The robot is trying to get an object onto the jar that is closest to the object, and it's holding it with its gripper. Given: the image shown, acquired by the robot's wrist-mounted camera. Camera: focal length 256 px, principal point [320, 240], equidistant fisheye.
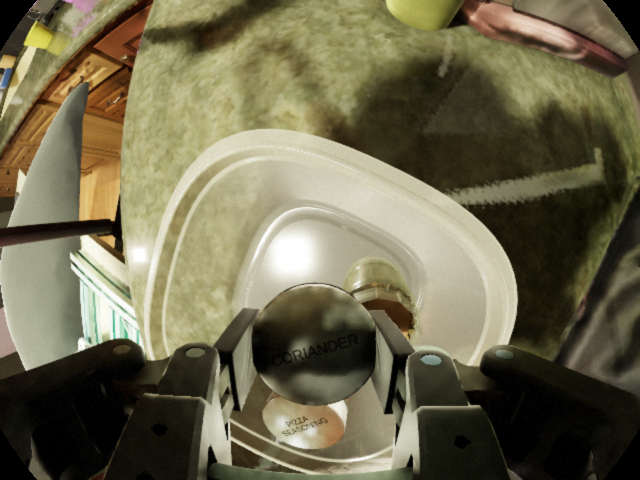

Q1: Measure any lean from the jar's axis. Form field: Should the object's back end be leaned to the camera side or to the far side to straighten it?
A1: The back end should be leaned 14.8° to the far side.
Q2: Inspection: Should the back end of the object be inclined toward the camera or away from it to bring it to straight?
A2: The back end should be inclined 14.8° away from the camera.
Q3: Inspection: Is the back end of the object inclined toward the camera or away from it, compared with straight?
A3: The back end is inclined 14.8° toward the camera.
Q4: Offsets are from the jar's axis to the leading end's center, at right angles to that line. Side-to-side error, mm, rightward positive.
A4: -24.3 mm
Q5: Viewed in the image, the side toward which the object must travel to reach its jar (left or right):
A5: Right
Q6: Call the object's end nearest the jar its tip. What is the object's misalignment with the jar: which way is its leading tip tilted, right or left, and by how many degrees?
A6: Left, 9.2 degrees
